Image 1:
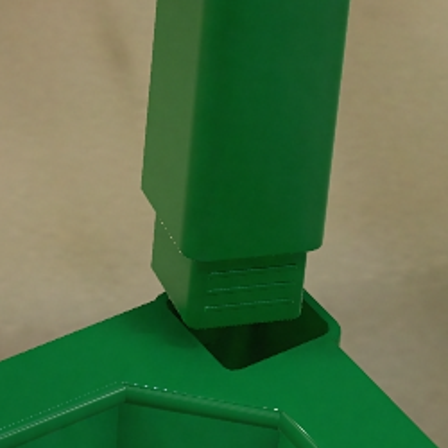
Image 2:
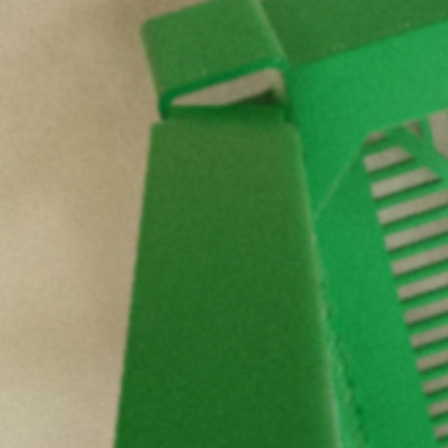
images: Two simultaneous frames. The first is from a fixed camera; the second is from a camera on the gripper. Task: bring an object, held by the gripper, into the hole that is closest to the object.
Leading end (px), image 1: x=226, y=293
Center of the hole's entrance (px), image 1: x=247, y=315
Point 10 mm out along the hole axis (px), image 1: x=251, y=256
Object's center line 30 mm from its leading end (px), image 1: x=247, y=89
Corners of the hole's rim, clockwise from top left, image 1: x=161, y=300, x=264, y=259, x=334, y=330, x=230, y=372
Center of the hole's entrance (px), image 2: x=238, y=133
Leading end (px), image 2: x=226, y=158
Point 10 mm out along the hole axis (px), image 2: x=251, y=166
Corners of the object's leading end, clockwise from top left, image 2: x=168, y=104, x=284, y=103, x=283, y=209, x=171, y=210
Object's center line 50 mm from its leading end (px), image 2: x=228, y=332
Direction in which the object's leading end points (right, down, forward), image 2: [0.00, -0.38, 0.92]
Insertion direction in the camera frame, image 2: [-0.16, -0.46, 0.88]
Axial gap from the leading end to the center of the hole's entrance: 2.5 mm
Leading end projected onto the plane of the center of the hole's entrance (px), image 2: x=224, y=149
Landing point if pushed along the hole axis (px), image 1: x=225, y=308

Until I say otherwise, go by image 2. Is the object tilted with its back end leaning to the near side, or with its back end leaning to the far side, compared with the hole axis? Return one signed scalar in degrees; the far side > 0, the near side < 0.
-7.7

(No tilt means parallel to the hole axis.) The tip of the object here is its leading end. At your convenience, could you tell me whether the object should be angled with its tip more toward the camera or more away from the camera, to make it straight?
Toward

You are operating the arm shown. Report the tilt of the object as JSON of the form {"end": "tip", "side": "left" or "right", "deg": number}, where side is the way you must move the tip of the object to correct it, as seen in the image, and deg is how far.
{"end": "tip", "side": "left", "deg": 6.8}

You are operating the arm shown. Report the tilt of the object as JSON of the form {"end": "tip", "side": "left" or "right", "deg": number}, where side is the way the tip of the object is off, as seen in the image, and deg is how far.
{"end": "tip", "side": "right", "deg": 6.8}

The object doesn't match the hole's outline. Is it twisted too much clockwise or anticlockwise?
clockwise

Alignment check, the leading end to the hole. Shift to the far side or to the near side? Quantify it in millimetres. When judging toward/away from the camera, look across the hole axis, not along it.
Near side, 1.6 mm

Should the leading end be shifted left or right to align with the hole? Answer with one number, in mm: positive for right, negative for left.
2.6

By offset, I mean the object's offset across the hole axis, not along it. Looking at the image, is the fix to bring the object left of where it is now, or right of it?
The fix is to bring it right.
